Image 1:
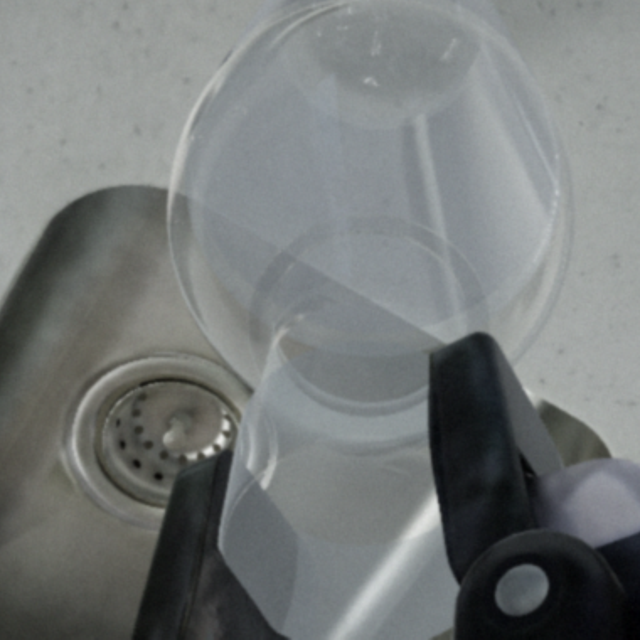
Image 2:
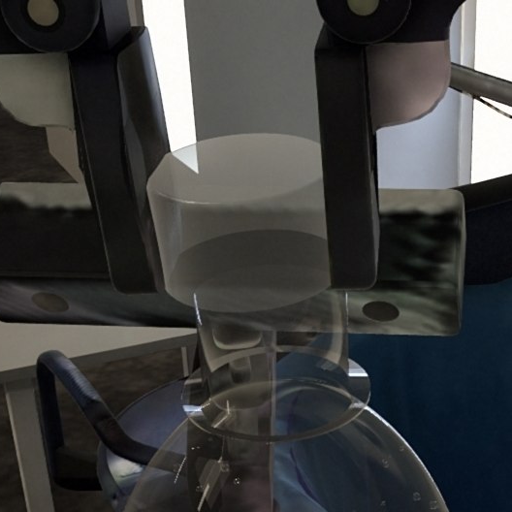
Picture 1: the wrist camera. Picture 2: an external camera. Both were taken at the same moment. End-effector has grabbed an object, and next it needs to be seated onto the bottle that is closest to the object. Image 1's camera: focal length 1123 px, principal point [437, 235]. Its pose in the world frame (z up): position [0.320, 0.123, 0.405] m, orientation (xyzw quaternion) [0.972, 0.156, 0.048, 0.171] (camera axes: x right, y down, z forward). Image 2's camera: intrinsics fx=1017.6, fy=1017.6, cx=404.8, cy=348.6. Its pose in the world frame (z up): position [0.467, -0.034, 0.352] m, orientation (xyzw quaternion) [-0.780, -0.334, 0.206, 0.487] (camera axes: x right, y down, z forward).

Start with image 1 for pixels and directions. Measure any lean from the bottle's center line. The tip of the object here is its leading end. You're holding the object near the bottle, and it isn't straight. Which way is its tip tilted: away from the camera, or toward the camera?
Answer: toward

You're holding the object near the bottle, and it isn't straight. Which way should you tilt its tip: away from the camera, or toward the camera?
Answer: away

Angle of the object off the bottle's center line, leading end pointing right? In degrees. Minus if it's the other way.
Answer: -1

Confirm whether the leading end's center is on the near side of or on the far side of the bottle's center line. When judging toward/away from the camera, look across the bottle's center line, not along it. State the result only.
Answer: far side

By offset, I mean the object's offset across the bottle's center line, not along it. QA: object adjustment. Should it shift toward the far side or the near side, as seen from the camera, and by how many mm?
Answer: Near side, 3.8 mm
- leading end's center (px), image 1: [364, 448]
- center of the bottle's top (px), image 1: [369, 333]
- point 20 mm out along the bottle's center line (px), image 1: [366, 406]
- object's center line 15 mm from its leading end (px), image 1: [362, 535]
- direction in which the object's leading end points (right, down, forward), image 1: [-0.04, -0.44, 0.90]
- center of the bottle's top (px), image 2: [276, 384]
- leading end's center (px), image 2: [254, 267]
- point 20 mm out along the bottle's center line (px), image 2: [270, 278]
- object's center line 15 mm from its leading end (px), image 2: [242, 181]
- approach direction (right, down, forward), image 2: [0.00, 0.90, 0.44]
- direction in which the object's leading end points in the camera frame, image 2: [0.04, 0.85, 0.52]
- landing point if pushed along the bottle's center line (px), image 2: [262, 392]
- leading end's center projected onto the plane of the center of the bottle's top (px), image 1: [368, 358]

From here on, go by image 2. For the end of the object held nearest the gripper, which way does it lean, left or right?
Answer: left

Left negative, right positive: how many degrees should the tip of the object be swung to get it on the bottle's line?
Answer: -3°

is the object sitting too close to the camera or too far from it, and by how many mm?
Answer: too close to the camera, 2.9 mm

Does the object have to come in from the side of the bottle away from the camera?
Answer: No
